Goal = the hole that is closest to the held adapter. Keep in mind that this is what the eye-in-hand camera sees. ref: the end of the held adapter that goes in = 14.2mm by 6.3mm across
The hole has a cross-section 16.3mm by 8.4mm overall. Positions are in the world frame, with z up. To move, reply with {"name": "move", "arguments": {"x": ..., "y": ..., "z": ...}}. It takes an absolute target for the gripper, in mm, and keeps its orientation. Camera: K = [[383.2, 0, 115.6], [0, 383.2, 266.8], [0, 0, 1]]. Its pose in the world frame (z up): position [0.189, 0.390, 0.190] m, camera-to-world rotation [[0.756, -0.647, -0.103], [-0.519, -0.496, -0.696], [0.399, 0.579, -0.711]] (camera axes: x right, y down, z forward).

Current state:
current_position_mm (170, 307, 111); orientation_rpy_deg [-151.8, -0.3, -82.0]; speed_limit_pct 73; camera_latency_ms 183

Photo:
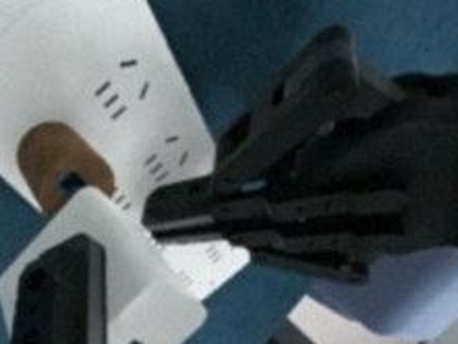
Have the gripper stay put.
{"name": "move", "arguments": {"x": 170, "y": 307, "z": 111}}
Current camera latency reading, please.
183 ms
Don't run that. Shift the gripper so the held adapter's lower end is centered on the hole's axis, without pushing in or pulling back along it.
{"name": "move", "arguments": {"x": 171, "y": 309, "z": 111}}
